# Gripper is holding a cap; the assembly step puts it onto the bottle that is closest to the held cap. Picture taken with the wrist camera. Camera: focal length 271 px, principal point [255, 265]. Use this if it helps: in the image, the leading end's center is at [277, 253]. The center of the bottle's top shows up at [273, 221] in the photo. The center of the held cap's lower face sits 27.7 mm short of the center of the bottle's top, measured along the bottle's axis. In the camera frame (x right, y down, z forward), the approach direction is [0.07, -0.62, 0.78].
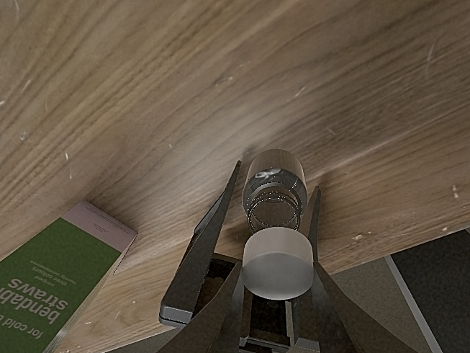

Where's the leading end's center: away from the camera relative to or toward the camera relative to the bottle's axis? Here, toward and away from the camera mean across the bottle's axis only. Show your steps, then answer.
Leading end at [277, 253], bottle at [273, 221]
Gap along the axis ≈ 27.7 mm
Pushed straight on, it lands at [278, 227]
Its miss has a component of 6.0 px away from the camera
Scale that way ≈ 1.4 px/mm
Offset = 6.0 / 1.4 = 4.3 mm
Final answer: Away

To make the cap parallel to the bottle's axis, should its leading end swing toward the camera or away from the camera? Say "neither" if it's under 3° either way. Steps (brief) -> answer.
If it were straight, the cap would be seen about 35° from end-on
It's seen about 44° from end-on
Its back end leans 44 - 35 = 9° away from the camera, so its leading end points toward the camera
Final answer: Away

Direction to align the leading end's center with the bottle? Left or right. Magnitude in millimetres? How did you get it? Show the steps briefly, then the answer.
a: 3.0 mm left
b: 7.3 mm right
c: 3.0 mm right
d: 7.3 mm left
Leading end at [277, 253], bottle at [273, 221]
Gap along the axis ≈ 27.7 mm
Pushed straight on, it lands at [278, 227]
Its miss has a component of 4.8 px right
Scale that way ≈ 1.6 px/mm
Offset = 4.8 / 1.6 = 3.0 mm
Final answer: a
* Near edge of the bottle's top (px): [274, 196]
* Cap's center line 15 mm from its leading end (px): [277, 273]
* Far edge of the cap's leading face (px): [277, 275]
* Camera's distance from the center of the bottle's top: 17.1 cm
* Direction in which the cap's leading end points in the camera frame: [0.07, -0.73, 0.68]
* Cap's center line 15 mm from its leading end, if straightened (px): [277, 270]
